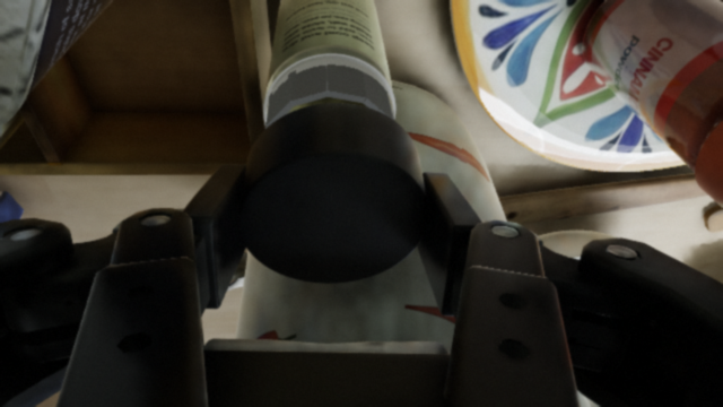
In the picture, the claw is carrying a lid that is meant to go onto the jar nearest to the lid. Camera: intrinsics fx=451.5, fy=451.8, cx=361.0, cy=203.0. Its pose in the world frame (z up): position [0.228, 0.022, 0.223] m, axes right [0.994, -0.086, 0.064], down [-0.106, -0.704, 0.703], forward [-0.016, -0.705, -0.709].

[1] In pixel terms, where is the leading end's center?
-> (333, 177)
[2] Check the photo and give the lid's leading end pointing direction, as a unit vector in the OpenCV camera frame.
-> [-0.06, -0.70, 0.71]
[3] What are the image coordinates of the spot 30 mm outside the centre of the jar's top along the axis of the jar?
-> (334, 221)
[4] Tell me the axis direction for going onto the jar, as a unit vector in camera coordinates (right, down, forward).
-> [-0.06, -0.70, 0.71]
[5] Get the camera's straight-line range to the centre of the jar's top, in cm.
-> 14.6 cm
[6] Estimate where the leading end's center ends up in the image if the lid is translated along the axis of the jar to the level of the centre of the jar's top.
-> (332, 141)
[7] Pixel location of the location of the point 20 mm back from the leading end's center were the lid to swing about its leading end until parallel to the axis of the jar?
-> (335, 229)
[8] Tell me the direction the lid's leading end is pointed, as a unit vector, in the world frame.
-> [0.00, 0.00, -1.00]
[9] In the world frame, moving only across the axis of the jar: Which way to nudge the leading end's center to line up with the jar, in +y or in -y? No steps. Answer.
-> -y
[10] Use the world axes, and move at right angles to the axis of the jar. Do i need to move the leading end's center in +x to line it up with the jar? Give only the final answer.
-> no
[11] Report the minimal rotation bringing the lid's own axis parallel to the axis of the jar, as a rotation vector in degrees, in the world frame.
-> [0, 0, 0]
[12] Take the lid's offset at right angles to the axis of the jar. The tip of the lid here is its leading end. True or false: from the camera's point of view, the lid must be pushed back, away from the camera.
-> True
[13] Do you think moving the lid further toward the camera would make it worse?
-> Yes
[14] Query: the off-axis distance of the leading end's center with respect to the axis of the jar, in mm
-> 4.3 mm
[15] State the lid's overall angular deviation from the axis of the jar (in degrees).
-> 0°
